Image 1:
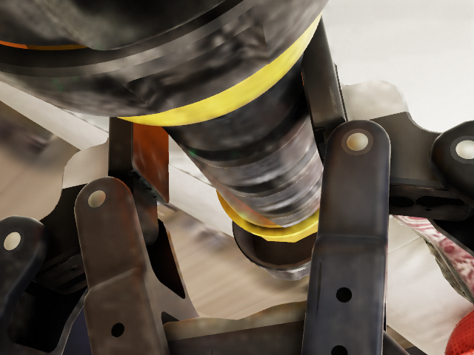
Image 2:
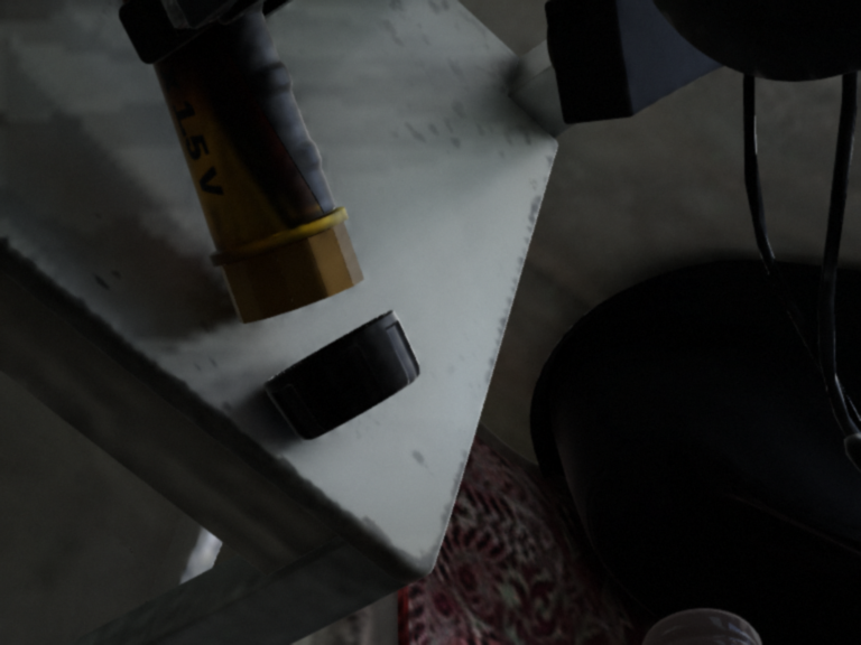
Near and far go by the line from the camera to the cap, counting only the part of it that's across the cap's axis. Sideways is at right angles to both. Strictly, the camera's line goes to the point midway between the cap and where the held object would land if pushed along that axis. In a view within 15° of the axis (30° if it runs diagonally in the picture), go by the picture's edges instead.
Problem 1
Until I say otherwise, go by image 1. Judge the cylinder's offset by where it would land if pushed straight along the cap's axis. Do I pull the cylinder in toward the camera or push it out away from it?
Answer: Pull it in toward the camera, 2.1 mm.
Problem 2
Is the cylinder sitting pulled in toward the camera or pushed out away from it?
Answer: Pushed out away from the camera, 2.1 mm.
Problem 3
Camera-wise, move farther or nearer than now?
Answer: Nearer
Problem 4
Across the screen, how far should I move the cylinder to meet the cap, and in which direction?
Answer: 5.1 mm to the left
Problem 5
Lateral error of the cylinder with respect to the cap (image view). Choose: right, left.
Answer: Right
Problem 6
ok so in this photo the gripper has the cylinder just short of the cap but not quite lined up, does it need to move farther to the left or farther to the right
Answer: farther to the left
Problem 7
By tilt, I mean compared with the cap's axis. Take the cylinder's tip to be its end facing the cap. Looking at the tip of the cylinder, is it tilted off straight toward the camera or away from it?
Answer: Away
